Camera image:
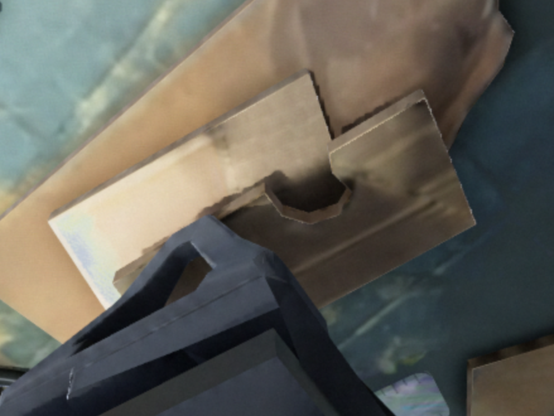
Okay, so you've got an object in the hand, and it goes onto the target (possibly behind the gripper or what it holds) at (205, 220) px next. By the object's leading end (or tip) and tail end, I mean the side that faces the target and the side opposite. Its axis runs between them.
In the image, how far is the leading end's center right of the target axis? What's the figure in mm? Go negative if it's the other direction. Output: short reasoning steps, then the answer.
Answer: Leading end at x=289, y=244, target at x=205, y=220
Gap along the axis ≈ 17.2 mm
Pushed straight on, it lands at x=283, y=218
Its miss has a component of 77.7 px right
Scale that way ≈ 3.0 px/mm
Offset = 77.7 / 3.0 = 25.9 mm
Final answer: +25.9

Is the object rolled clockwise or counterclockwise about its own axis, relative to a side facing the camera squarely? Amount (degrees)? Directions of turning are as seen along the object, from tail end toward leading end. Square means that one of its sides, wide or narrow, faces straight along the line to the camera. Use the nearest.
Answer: counterclockwise, 17°

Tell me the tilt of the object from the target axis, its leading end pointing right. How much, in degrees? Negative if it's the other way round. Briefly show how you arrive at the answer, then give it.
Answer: Leading end at x=289, y=244
10 mm back along its center line: x=294, y=261
If it were straight, that would be at x=293, y=261
The difference has a component of 0.8 px right
At about 3.34 px/mm, that's 0.8 / 3.34 = 0.2 mm
Its tail end leans asin(0.2 / 10) = 1° that way, so its leading end points left
Final answer: -1

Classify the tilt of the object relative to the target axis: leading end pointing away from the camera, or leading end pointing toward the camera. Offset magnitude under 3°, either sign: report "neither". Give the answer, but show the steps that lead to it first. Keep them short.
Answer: Leading end at x=289, y=244
10 mm back along its center line: x=294, y=261
If it were straight, that would be at x=293, y=261
The difference has a component of 0.2 px away from the camera
At about 2.8 px/mm, that's 0.2 / 2.8 = 0.1 mm
Its tail end leans asin(0.1 / 10) = 1° that way, so its leading end points toward the camera
Final answer: neither
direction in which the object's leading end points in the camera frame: [-0.09, -0.55, 0.83]
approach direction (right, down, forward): [-0.07, -0.55, 0.83]
